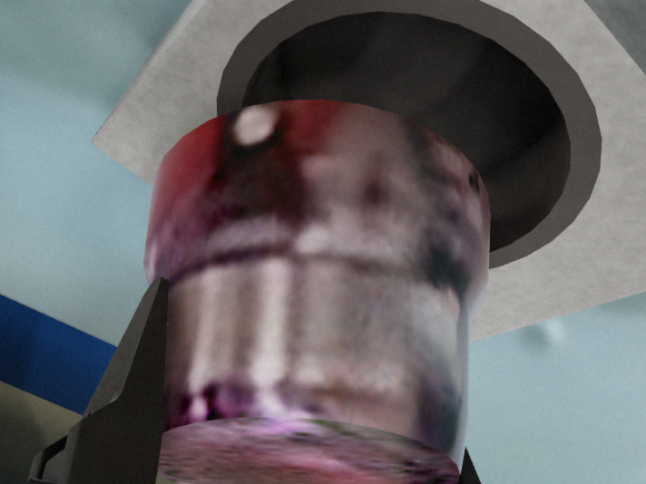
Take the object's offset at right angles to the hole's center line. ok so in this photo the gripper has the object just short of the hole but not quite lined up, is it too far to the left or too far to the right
too far to the left
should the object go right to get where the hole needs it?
yes
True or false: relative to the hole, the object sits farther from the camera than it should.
True
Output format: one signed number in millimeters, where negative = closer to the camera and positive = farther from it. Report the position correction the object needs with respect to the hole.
-6.4
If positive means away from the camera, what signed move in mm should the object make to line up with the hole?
-6.4 mm
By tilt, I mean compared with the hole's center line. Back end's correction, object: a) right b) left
b
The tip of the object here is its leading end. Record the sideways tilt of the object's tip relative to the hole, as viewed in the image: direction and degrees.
Left, 12°
